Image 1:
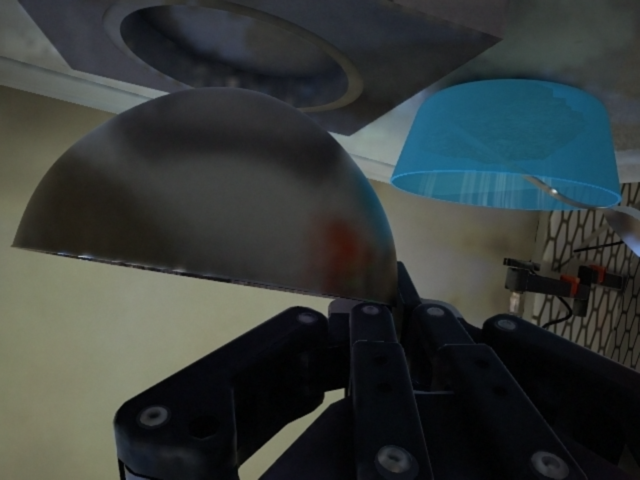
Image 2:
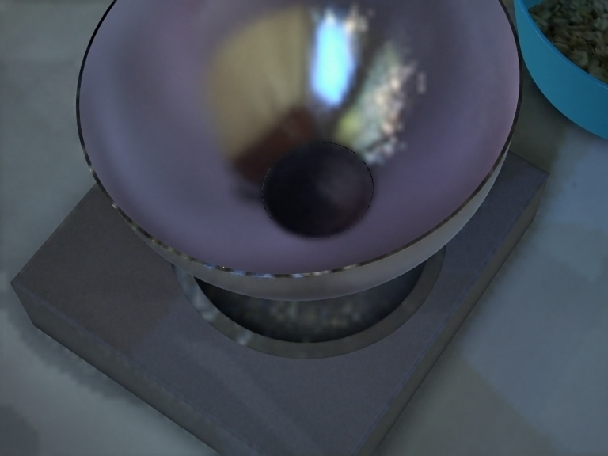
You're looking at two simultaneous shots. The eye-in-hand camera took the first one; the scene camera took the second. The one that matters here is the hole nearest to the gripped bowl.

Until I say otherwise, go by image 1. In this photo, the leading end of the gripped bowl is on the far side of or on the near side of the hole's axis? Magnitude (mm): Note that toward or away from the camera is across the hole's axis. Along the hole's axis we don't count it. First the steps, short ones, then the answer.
Image 1: leading end at (252, 110), hole at (239, 68)
Image 2: leading end at (318, 190), hole at (306, 226)
Let g be the gap along the axis, d the offset away from image 1's camera, and s the offset to the right in image 1
s ≈ 7.1 mm
In image 1 it looks 13.2 mm out along the axis: 0.94 g + 0.34 d - 0.01 s = 13.2
In image 2 it looks 3.9 mm across the axis (right is positive): 0.84 d + 0.54 s = 3.9
Solving: g = 14.1 mm, d = 0.1 mm
So: Far side, 0.1 mm

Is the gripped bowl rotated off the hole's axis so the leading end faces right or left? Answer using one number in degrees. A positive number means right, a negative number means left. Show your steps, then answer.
Leading end at (252, 110)
50 mm back along its center line: (226, 244)
If it were straight, that would be at (228, 245)
The difference has a component of 3.0 px left
At about 2.86 px/mm, that's 3.0 / 2.86 = 1.0 mm
Its back end leans asin(1.0 / 50) = 1° that way, so its leading end points right
So: 1

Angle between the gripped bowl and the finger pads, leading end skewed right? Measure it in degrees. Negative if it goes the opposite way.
7

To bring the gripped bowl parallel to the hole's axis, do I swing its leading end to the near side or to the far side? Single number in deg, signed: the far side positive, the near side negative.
-6

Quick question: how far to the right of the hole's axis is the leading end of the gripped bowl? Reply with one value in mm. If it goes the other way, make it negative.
7.1

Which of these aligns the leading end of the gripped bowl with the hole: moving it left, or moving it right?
Left

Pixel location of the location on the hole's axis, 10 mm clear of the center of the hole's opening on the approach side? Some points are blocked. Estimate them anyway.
(234, 95)

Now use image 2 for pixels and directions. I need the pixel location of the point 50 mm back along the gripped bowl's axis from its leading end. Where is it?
(300, 102)

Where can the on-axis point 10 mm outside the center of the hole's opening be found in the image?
(306, 212)

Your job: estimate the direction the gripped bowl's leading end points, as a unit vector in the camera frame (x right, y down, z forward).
[0.11, 0.47, 0.88]

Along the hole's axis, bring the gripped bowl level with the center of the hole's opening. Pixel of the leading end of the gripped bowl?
(318, 209)

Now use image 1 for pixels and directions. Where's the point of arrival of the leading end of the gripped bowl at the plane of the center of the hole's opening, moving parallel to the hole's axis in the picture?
(258, 73)
